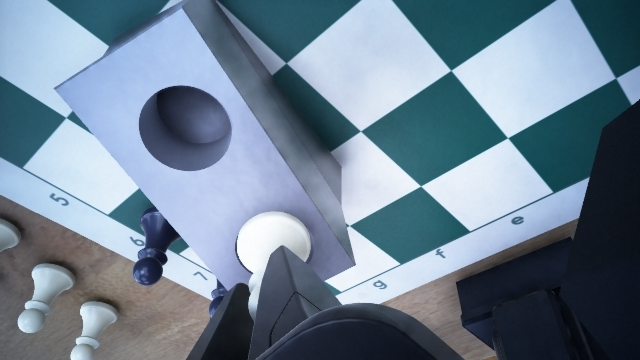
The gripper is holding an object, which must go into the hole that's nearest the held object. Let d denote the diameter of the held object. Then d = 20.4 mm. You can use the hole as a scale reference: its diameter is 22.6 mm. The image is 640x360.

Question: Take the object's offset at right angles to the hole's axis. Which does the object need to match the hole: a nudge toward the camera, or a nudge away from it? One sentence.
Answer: It needs a nudge away from the camera.
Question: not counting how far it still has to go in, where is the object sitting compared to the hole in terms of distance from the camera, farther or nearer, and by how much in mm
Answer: nearer, 2.4 mm
